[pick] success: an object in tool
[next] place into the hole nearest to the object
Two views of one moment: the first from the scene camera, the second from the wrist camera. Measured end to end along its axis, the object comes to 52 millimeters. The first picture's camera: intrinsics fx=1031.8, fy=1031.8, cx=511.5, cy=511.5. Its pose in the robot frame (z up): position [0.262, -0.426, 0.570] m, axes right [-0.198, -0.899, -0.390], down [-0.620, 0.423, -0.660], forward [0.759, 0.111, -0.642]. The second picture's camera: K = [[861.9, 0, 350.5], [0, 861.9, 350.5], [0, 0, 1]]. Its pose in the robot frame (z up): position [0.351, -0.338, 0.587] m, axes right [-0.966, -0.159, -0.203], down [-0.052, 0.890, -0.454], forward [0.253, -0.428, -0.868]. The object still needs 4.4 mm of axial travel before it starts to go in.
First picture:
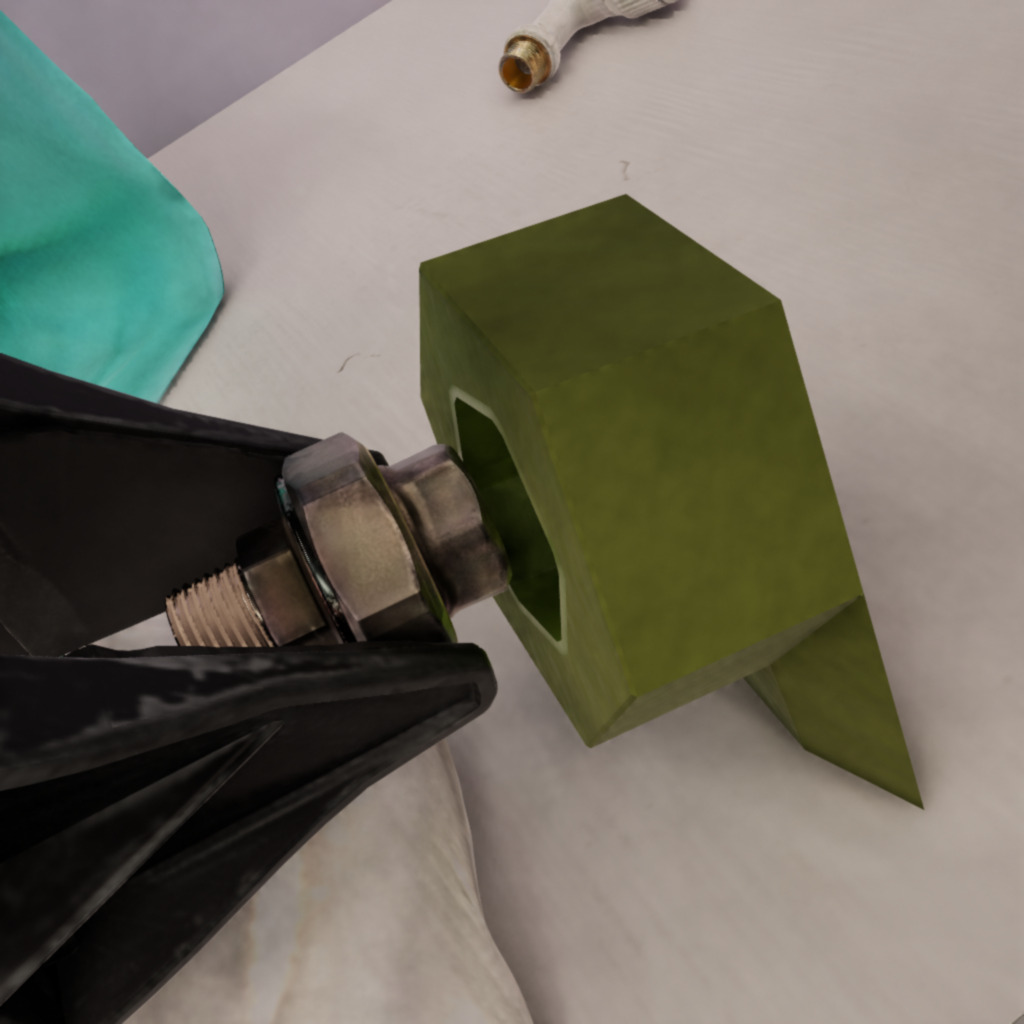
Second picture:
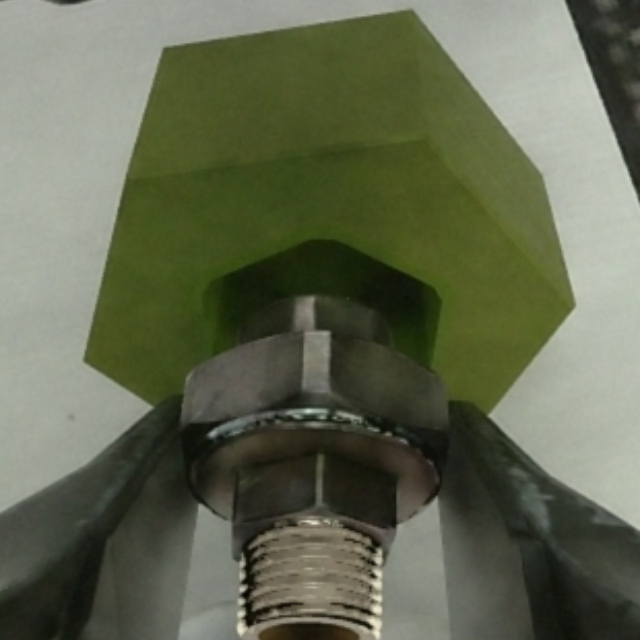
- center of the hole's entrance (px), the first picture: (506, 518)
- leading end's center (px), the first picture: (479, 511)
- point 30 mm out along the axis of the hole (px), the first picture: (341, 584)
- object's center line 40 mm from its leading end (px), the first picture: (258, 616)
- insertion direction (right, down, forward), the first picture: [0.91, -0.36, 0.22]
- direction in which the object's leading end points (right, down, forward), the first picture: [0.89, -0.43, 0.13]
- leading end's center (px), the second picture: (318, 339)
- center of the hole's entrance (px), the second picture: (321, 337)
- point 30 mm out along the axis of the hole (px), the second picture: (317, 476)
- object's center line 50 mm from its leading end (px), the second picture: (309, 628)
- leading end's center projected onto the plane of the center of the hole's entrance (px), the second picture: (319, 321)
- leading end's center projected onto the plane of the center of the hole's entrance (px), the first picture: (503, 502)

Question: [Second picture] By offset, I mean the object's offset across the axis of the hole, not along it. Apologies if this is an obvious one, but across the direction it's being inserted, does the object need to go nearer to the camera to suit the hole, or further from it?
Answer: further

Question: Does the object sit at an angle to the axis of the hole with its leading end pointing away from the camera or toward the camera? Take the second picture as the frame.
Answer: toward

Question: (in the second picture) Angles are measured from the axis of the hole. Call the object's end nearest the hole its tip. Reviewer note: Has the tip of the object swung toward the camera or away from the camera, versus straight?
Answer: The tip has swung 6.2° toward the camera.

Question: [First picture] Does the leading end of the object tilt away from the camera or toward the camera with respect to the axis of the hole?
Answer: toward

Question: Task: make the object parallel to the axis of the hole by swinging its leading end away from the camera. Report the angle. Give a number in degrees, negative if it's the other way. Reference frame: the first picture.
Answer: 5.0
